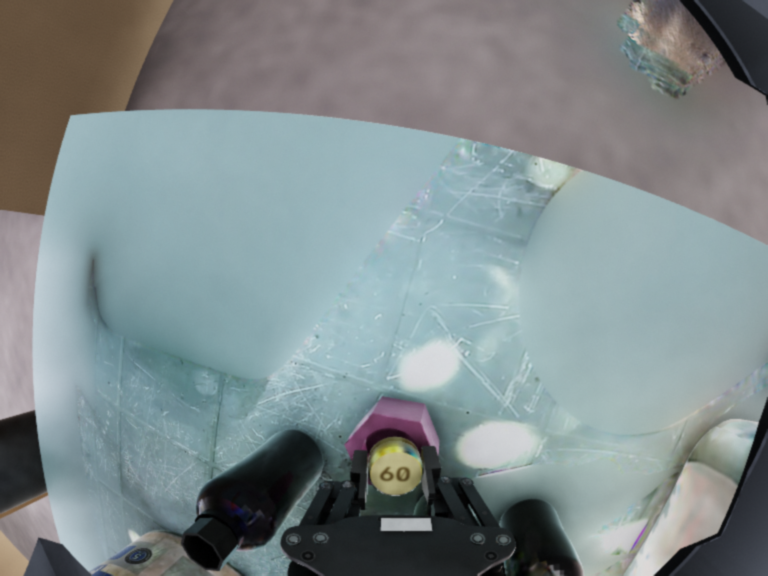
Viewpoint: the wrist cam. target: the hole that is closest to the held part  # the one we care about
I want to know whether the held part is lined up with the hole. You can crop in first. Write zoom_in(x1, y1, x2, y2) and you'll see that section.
zoom_in(300, 370, 440, 510)
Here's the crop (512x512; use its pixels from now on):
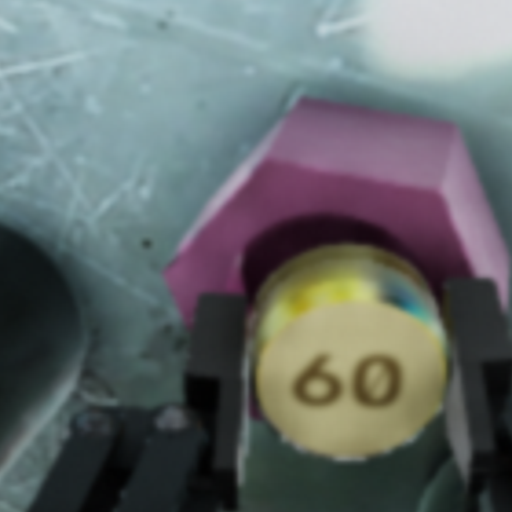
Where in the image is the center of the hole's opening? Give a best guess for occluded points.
x=329, y=310
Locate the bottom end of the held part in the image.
x=344, y=326
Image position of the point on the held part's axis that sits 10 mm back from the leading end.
x=347, y=357
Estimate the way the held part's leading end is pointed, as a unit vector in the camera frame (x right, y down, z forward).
[-0.01, -0.01, 1.00]
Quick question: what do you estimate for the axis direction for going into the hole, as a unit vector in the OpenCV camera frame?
[0.17, -0.02, 0.99]
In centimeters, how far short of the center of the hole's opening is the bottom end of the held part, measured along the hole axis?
0.55 cm
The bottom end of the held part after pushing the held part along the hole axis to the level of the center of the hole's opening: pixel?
x=350, y=310
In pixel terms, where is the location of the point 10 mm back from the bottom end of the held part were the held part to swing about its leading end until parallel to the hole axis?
x=334, y=357
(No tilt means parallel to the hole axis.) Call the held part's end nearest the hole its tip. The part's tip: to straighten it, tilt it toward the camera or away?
Toward, by 3°.
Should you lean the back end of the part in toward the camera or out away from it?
away
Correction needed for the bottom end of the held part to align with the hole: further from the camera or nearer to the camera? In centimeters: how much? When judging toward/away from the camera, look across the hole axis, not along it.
0.10 cm further
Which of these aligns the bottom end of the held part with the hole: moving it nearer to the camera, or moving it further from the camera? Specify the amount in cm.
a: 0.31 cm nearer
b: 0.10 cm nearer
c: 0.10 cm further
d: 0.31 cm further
c
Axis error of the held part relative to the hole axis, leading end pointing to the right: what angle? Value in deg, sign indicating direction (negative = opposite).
-10
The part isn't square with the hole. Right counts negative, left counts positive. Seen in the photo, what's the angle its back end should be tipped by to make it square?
10°
